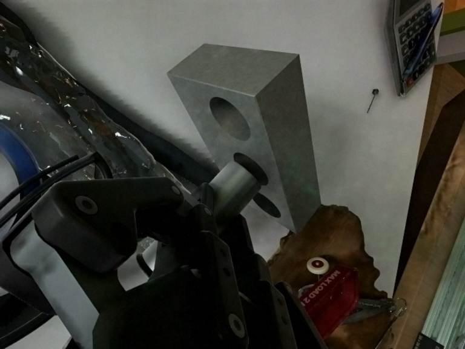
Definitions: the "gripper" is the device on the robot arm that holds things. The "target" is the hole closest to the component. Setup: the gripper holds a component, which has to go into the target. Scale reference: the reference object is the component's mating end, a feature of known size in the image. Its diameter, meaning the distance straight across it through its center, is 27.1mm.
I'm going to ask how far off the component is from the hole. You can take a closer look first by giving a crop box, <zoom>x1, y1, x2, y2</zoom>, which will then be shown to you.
<zoom>200, 130, 300, 230</zoom>
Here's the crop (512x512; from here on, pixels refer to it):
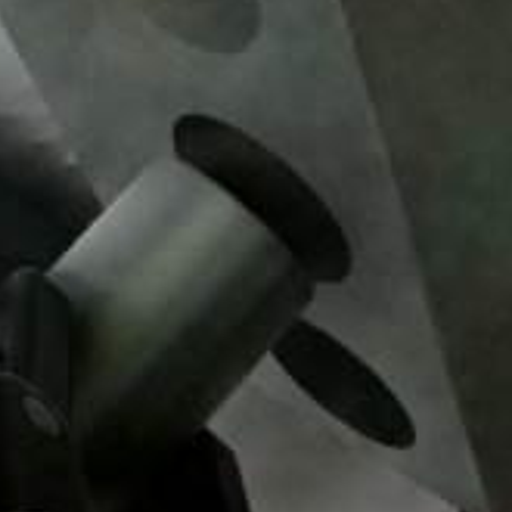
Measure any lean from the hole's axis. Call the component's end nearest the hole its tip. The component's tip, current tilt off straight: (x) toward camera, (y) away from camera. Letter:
x
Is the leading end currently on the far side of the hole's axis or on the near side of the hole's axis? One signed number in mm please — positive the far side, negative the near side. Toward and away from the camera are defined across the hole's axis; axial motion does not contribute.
+1.5
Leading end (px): (237, 224)
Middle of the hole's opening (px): (259, 200)
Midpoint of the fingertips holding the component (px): (70, 412)
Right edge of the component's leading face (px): (316, 295)
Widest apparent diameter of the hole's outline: 231 px
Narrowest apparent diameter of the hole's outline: 85 px
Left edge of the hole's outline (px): (174, 122)
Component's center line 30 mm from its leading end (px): (77, 401)
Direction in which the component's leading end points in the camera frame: [0.67, -0.73, 0.14]
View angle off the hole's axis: 68.6 deg
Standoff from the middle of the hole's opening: 3.8 mm
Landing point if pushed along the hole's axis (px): (256, 204)
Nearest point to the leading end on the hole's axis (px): (240, 221)
